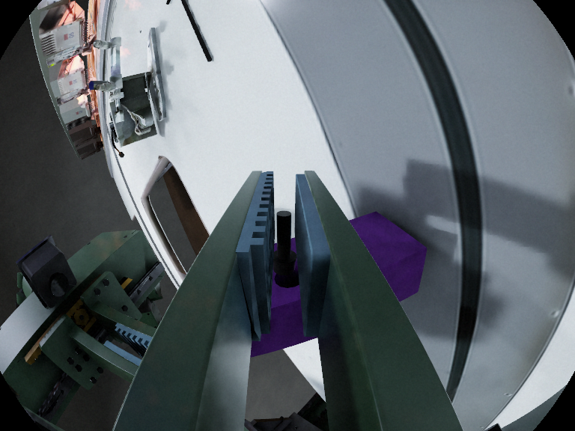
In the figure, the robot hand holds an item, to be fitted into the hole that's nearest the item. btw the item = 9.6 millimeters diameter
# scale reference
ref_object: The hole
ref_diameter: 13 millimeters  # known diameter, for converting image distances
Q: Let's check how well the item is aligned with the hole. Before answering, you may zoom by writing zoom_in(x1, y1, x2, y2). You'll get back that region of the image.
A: zoom_in(210, 180, 330, 300)
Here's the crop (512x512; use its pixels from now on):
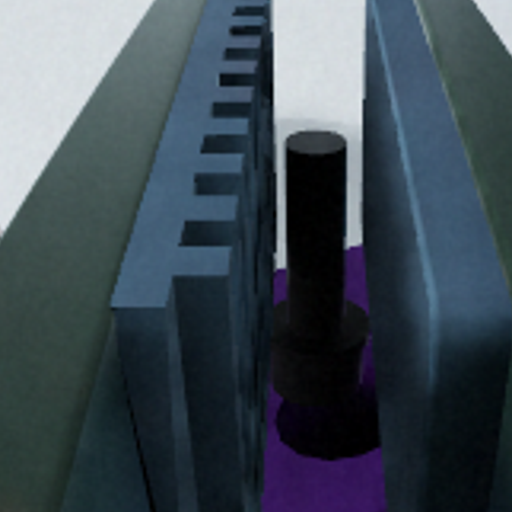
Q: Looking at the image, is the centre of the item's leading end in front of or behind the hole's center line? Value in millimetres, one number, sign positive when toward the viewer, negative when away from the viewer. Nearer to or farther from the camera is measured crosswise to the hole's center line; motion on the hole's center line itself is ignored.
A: 0
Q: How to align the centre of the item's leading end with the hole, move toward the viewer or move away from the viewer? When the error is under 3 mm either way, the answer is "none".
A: none
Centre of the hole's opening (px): (343, 410)
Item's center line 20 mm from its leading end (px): (315, 176)
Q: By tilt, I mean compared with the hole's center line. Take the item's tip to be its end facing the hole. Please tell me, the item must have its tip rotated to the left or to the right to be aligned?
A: To the right.
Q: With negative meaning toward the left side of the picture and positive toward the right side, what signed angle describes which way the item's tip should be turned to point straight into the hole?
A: +12°
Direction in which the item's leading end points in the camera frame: [-0.01, 0.92, 0.40]
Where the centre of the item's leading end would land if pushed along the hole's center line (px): (325, 412)
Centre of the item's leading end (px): (316, 378)
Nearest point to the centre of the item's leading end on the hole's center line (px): (334, 375)
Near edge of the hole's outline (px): (356, 457)
